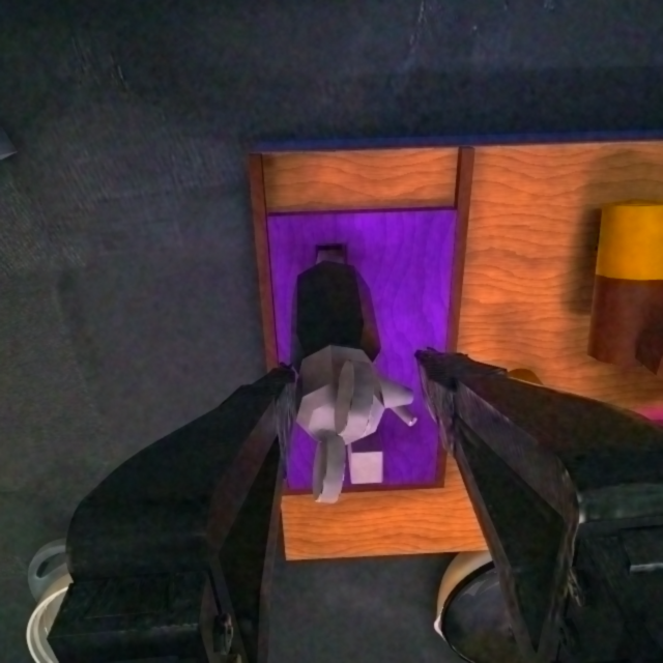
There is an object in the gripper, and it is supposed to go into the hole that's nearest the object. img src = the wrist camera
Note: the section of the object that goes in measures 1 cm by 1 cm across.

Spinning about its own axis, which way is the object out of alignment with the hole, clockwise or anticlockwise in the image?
It's out clockwise.

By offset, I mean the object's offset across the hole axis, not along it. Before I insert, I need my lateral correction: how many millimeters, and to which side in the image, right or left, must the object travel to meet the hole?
1.7 mm, right

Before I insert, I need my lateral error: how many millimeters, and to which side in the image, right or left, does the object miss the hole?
1.7 mm, left

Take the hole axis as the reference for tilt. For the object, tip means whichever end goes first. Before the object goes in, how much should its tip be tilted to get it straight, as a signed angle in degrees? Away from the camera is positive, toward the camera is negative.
+11°

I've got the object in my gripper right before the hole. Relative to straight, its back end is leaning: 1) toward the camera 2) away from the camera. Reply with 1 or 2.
2

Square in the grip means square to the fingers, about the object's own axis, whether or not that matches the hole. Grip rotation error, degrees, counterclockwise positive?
-18°
